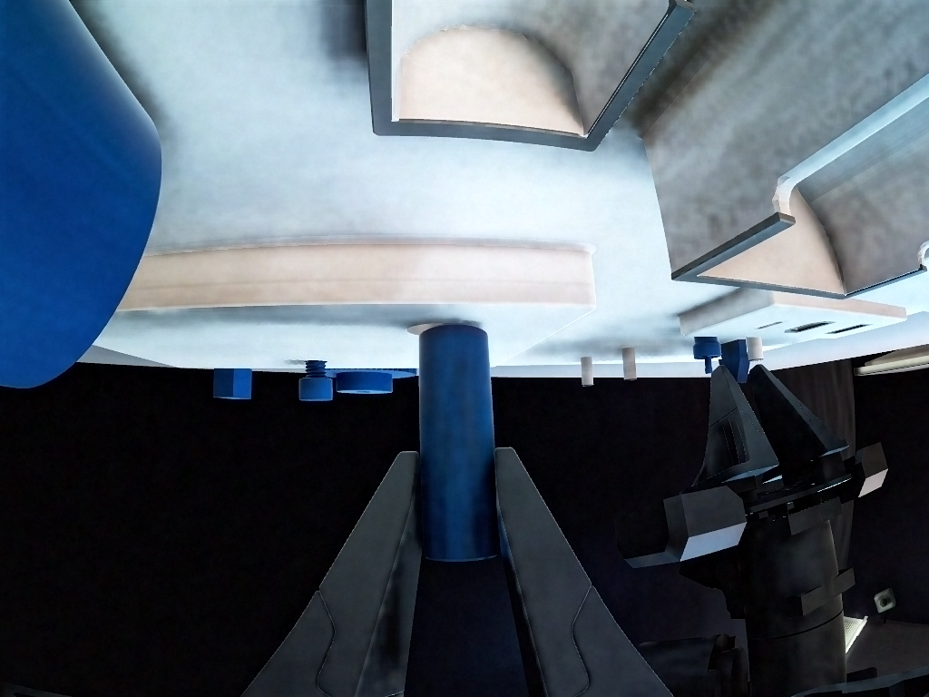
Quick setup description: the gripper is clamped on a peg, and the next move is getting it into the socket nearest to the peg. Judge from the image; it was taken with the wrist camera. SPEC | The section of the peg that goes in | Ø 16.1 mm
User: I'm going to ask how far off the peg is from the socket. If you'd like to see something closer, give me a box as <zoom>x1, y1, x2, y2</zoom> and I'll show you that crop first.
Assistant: <zoom>260, 180, 670, 590</zoom>
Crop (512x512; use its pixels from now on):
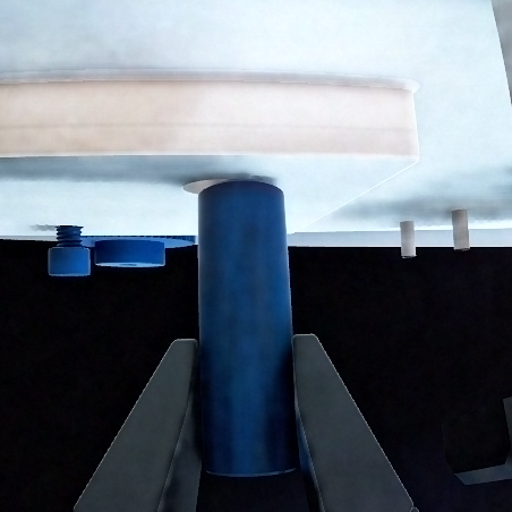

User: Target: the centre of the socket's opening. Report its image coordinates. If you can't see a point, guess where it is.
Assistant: (225, 188)

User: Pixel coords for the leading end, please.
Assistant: (240, 195)

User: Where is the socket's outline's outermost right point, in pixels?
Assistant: (268, 187)

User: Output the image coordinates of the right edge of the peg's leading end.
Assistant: (283, 194)

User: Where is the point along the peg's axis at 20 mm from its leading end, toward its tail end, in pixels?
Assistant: (244, 301)

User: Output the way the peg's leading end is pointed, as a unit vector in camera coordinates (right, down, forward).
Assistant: [-0.04, -0.94, 0.34]

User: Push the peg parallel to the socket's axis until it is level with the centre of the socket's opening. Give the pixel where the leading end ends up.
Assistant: (240, 182)

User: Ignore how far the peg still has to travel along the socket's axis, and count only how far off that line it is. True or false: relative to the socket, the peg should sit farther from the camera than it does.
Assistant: True

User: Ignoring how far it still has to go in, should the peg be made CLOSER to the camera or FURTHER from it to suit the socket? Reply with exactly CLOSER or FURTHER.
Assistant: FURTHER

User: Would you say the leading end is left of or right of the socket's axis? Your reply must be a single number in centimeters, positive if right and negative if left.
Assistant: +0.28

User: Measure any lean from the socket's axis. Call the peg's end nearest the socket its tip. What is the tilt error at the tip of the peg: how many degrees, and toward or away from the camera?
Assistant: 11° away from the camera
